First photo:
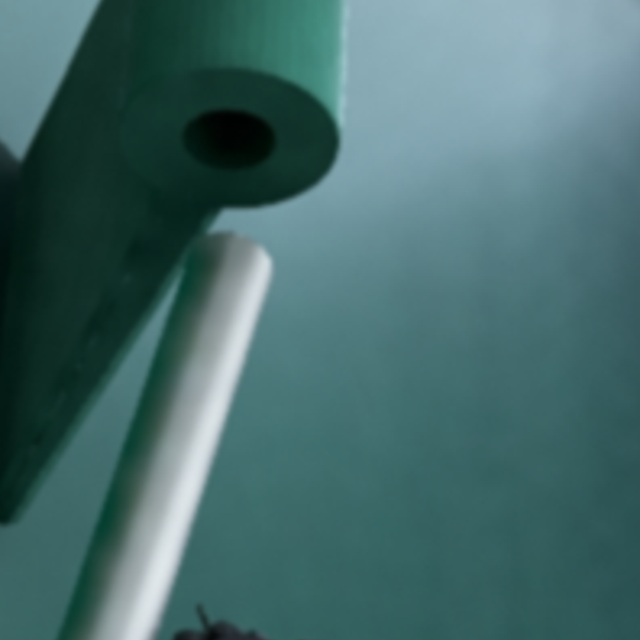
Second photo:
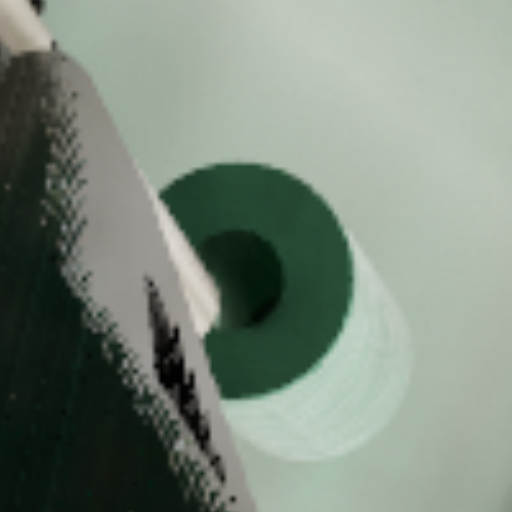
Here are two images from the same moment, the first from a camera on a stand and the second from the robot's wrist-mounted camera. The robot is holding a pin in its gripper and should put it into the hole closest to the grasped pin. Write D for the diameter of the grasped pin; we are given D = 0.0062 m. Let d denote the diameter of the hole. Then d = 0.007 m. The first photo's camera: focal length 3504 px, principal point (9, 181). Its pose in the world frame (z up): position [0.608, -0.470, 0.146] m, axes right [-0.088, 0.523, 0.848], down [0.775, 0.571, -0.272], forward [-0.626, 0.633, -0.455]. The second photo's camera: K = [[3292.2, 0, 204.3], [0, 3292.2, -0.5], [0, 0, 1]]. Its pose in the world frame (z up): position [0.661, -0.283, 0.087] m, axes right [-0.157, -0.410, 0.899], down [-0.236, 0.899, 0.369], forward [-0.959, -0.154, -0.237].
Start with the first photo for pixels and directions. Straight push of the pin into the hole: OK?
No. Swing the pin's tail end 11° to the right and 3° further from the camera, pivoting on its leading end. Move the pin 0.8 mm to the left and 4.0 mm nearer to the camera. Then slide it straight in.

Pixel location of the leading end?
(233, 255)

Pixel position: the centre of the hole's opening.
(229, 139)

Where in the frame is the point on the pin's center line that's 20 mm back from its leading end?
(163, 467)

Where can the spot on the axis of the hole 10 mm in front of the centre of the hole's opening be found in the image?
(222, 247)

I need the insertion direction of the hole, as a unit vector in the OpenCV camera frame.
[0.09, -0.78, 0.63]

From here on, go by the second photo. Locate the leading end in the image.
(174, 307)

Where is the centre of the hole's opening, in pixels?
(234, 279)

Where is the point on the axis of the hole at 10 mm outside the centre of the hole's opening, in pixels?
(211, 255)

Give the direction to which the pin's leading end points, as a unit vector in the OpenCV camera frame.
[0.22, 0.41, 0.88]

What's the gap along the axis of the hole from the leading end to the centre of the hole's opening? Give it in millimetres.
7.5 mm

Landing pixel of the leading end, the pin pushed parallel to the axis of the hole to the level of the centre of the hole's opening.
(193, 324)

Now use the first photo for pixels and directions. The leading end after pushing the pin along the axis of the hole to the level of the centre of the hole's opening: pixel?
(238, 175)

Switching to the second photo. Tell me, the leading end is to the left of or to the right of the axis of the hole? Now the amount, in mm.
left, 2.8 mm

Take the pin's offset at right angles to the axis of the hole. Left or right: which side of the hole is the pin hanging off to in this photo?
left
